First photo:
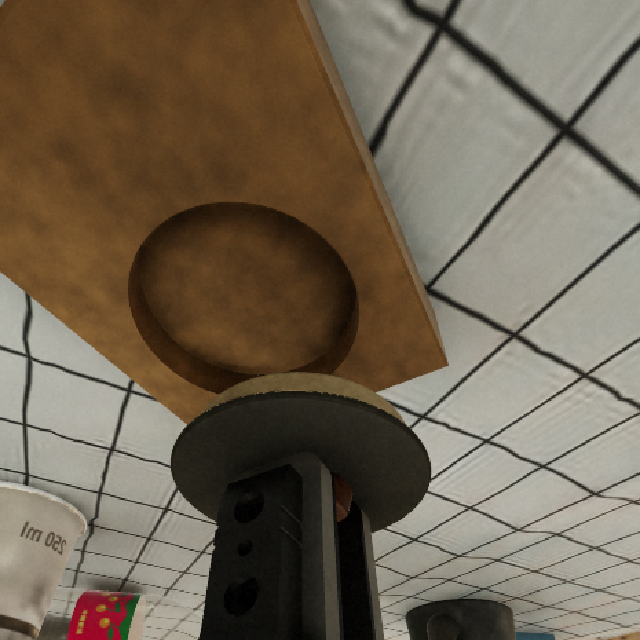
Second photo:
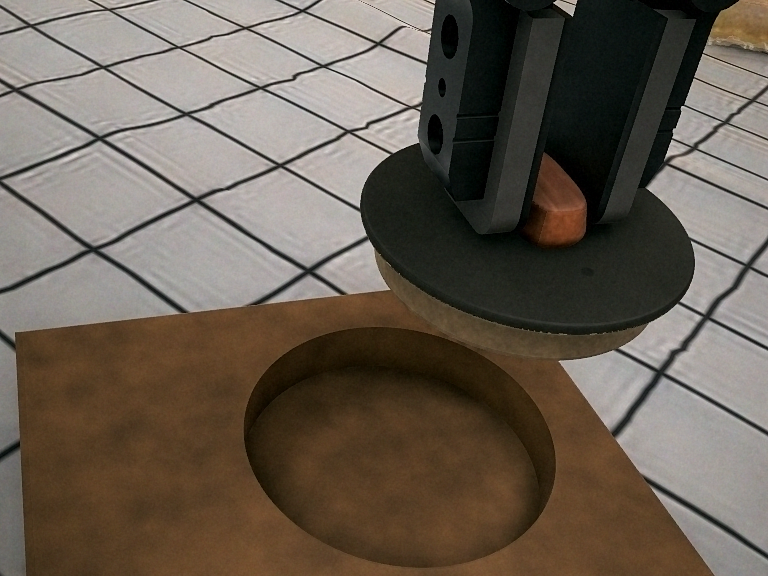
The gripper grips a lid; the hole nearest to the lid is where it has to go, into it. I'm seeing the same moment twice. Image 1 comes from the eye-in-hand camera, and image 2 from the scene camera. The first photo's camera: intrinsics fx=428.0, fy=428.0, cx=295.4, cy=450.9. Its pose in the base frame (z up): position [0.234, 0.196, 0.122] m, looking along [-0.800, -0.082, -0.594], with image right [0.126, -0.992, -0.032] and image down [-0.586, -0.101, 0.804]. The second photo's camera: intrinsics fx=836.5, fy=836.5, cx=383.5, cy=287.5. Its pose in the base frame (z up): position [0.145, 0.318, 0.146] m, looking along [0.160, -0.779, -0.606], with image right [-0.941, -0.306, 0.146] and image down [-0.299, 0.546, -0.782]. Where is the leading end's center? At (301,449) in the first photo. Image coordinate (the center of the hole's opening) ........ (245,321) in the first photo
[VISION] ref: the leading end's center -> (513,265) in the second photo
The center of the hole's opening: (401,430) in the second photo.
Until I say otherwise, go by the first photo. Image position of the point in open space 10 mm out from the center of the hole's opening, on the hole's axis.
(241,345)
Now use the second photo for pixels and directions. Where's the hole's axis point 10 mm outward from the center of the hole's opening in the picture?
(410,394)
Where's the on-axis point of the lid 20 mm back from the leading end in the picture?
(539,173)
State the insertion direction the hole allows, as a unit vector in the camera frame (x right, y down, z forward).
[-0.15, 0.78, 0.61]
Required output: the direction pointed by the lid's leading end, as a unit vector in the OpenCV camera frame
[-0.13, 0.78, 0.62]
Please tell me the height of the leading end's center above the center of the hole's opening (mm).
32.9 mm
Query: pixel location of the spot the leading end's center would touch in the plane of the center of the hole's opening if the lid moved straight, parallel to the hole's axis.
(476,390)
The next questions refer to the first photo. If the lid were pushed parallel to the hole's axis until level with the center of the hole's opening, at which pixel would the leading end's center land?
(304,360)
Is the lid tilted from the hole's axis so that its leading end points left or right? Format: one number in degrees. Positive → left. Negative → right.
-1
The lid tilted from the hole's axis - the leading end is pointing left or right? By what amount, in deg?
Right, 1°
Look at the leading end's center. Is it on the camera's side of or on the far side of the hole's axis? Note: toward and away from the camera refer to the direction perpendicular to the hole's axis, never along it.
Far side
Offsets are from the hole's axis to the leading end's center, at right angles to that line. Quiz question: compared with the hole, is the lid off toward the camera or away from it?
Away from it
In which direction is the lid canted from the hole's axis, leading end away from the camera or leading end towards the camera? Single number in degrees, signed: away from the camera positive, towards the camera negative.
1
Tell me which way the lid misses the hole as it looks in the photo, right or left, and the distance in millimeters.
Right, 17.5 millimeters
